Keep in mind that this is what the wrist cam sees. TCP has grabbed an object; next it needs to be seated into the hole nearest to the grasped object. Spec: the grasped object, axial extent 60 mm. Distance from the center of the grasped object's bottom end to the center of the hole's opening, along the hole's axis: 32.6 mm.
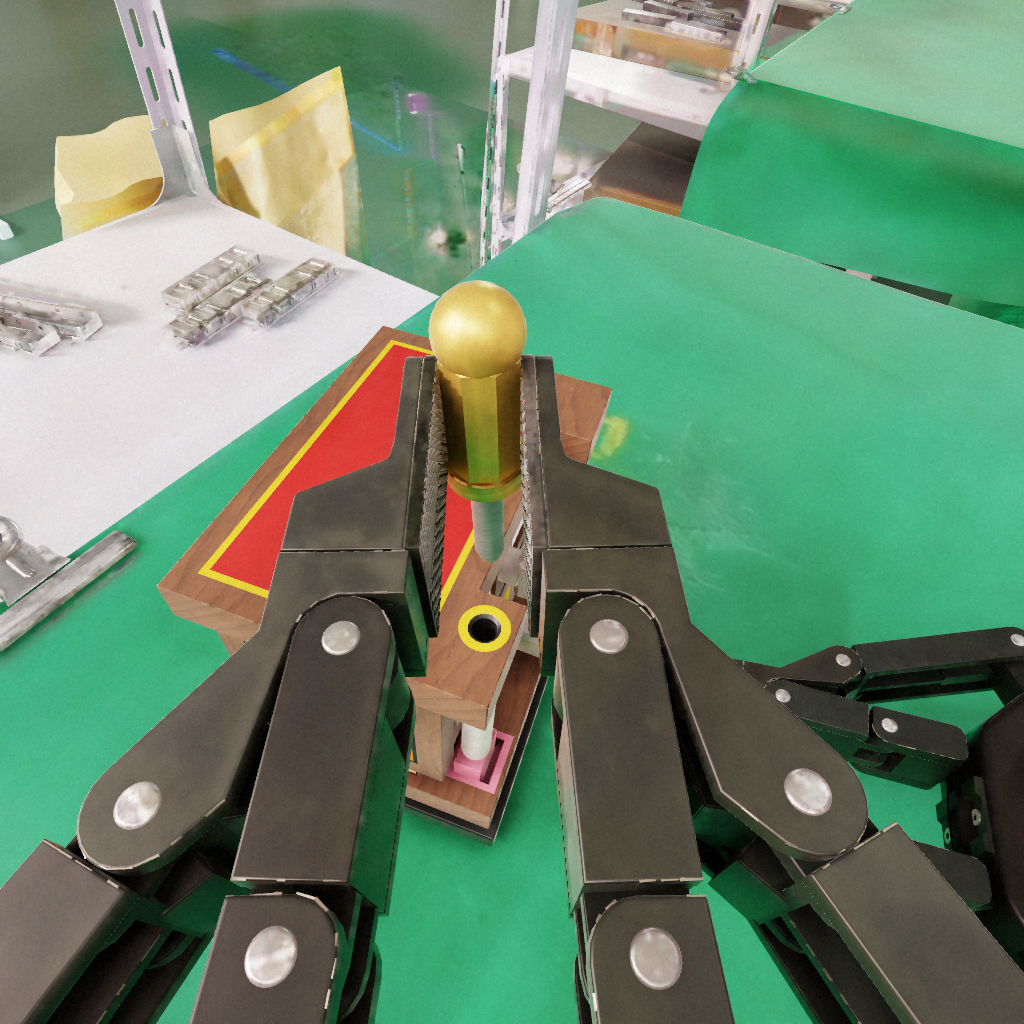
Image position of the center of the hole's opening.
[484, 627]
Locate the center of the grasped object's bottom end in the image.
[490, 554]
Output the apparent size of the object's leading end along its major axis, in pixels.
24
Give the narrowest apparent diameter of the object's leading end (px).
19
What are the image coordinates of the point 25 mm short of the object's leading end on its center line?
[485, 469]
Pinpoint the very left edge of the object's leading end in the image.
[478, 554]
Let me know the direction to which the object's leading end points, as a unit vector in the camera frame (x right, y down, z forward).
[0.01, 0.65, 0.76]
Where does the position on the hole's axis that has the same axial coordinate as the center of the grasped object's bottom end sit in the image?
[491, 548]
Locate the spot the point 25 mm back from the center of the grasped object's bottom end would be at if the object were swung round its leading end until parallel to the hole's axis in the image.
[497, 470]
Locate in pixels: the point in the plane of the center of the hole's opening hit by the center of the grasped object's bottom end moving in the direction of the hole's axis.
[483, 633]
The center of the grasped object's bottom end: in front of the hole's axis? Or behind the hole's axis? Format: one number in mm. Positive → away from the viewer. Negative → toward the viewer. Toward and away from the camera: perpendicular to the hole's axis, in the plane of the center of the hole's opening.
-1.6
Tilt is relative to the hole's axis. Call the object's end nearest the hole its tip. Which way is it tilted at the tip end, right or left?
right
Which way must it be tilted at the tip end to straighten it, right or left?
left
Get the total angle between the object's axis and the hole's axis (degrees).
5
